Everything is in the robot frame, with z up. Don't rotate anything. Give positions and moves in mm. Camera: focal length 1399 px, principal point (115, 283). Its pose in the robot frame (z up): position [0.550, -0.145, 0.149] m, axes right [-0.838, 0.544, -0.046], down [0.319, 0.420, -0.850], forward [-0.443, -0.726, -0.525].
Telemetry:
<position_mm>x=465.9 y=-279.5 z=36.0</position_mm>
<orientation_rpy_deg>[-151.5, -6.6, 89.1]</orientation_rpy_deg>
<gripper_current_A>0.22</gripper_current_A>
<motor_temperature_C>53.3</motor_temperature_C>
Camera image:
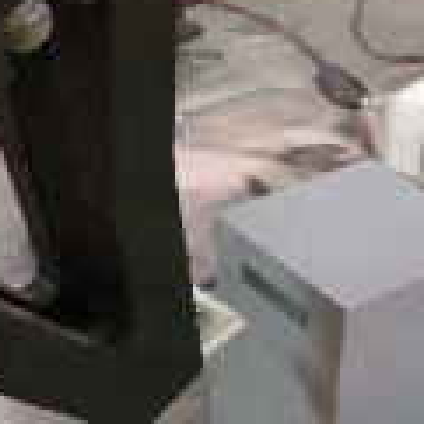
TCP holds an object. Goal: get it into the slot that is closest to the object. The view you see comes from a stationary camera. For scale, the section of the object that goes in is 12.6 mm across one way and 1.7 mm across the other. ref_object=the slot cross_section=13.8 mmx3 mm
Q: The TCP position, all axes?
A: x=465.9 y=-279.5 z=36.0
